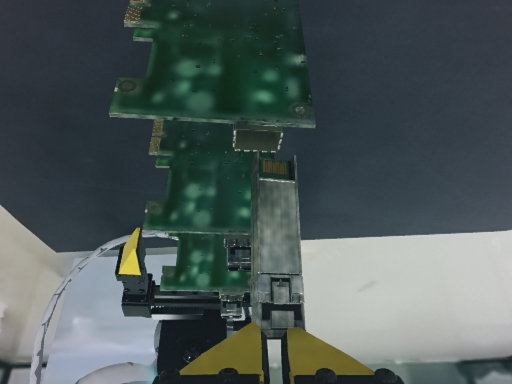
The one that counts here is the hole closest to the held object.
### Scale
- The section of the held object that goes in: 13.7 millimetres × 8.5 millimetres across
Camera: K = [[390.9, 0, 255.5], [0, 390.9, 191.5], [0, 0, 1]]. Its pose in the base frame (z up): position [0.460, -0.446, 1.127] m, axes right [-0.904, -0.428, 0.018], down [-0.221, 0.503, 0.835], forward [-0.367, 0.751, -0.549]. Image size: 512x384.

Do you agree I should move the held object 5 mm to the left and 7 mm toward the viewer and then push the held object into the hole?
Not yet. Swing the held object's rear end 11° toward the viewer, pivoting on its leading end. Twist it 8° anticlockwise, as seen from its rear end. Then make that move, and guide it straight in.
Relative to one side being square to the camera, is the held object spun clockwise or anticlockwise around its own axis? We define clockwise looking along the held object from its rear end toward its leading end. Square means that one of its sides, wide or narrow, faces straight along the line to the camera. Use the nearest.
Clockwise
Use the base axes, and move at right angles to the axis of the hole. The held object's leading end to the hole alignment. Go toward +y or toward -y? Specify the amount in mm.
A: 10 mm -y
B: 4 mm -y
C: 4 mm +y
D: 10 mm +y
B
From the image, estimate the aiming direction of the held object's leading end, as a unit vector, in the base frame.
[0.07, -0.18, -0.98]
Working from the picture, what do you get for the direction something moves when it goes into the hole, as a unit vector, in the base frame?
[0.00, 0.00, -1.00]
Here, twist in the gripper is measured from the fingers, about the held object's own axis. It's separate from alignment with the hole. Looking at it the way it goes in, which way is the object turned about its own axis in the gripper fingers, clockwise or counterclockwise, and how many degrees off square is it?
15° clockwise
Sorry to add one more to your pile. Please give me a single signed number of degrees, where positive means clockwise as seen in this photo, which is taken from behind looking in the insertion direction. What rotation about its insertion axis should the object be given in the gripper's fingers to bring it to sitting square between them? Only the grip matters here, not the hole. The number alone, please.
-15
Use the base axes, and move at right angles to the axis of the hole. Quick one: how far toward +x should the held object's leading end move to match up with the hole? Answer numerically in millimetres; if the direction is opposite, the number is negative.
+8
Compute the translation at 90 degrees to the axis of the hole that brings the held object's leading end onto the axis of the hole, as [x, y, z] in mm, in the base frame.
[7.6, -3.9, 0.0]
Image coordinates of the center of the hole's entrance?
(257, 140)
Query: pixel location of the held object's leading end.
(273, 156)
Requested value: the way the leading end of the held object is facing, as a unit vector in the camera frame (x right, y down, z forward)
[-0.01, -0.93, 0.38]
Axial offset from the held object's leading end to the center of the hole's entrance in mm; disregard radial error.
1 mm
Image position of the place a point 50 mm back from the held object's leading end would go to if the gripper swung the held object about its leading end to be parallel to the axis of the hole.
(281, 306)
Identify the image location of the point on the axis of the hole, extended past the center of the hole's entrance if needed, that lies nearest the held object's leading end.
(257, 143)
